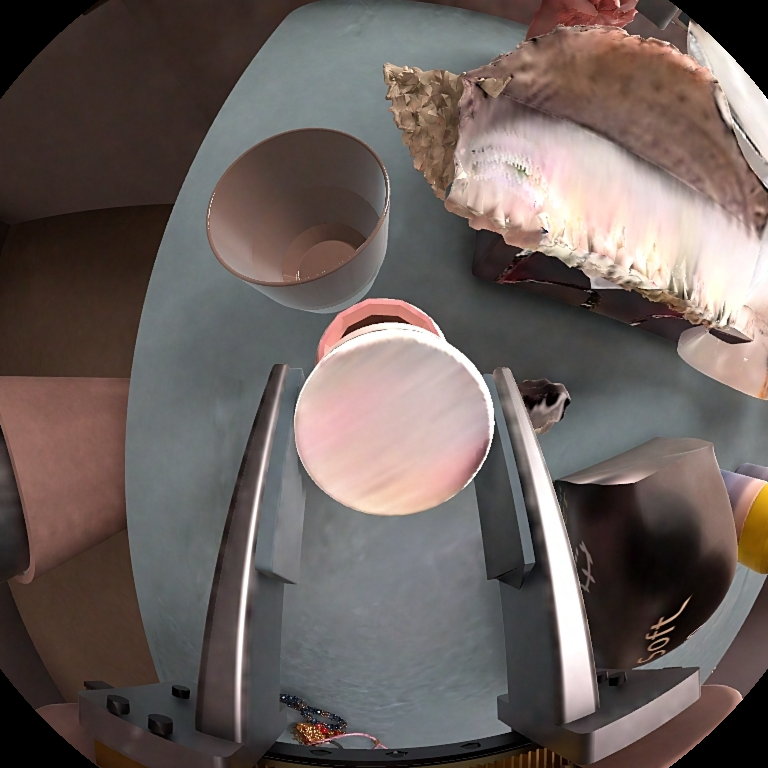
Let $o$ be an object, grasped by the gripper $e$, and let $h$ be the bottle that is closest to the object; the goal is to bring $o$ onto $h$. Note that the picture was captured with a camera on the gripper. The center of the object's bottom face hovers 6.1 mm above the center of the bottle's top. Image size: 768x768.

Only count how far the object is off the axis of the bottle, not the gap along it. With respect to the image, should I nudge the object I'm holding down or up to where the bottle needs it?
up

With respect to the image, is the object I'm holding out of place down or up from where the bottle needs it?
down

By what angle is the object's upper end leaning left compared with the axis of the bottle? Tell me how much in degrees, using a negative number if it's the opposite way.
-3

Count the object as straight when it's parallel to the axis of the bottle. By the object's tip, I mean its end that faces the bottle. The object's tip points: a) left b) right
a

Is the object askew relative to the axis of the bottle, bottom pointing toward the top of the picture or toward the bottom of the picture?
Up

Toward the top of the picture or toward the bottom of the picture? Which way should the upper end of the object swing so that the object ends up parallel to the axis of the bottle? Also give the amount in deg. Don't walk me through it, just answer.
Up, 16°
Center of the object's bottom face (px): (390, 404)
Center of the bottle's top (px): (382, 361)
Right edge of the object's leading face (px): (470, 403)
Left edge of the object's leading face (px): (309, 405)
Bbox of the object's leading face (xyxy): [309, 322, 469, 475]
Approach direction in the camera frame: [0.01, -0.01, 1.00]
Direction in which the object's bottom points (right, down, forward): [-0.04, -0.27, 0.96]
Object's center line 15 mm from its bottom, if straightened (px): (391, 409)
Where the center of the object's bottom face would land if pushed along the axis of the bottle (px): (390, 403)
